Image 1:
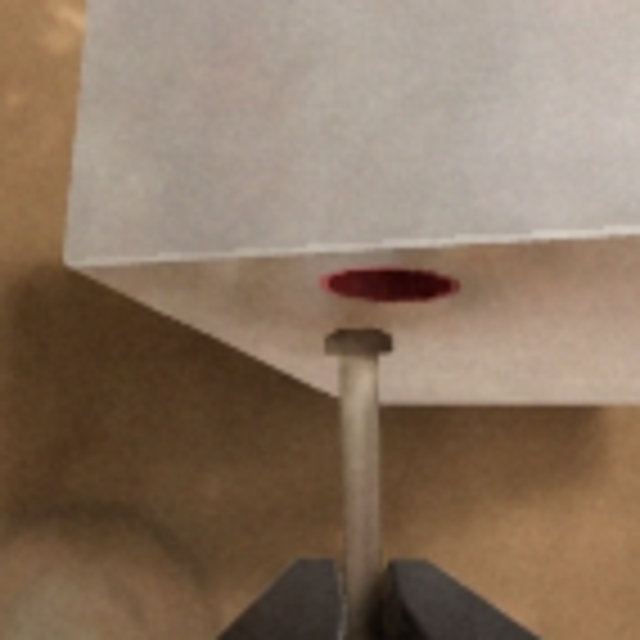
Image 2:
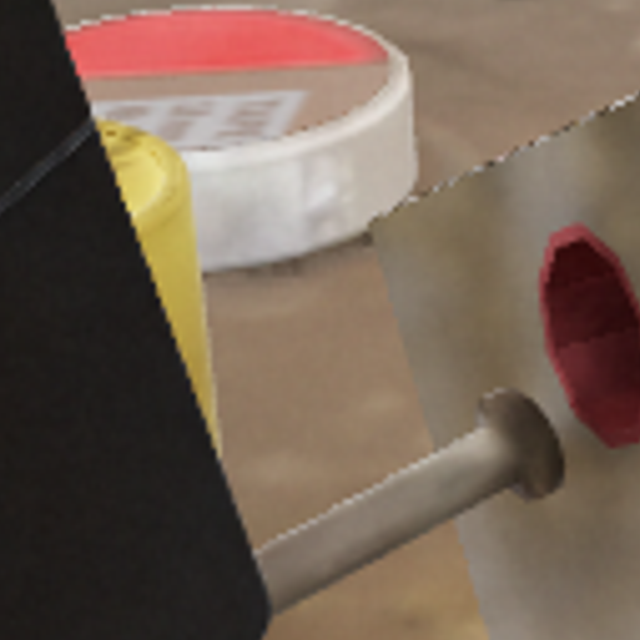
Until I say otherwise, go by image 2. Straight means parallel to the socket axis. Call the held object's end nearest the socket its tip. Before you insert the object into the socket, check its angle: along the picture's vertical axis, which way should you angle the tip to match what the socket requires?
Down
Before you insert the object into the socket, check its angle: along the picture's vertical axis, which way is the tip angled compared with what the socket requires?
Up
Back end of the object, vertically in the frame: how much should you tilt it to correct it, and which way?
11.1°, up
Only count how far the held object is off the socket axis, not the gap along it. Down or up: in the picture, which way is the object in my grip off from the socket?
down
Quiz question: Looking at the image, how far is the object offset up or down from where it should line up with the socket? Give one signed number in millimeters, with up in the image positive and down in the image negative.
-4.4 mm
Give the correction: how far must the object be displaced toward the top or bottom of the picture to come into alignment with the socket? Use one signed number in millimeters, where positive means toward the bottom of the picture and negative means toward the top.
-4.4 mm
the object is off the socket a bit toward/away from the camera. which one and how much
away, 4.2 mm
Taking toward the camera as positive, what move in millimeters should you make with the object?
4.2 mm
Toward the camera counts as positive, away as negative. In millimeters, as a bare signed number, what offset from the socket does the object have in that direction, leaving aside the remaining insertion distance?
-4.2
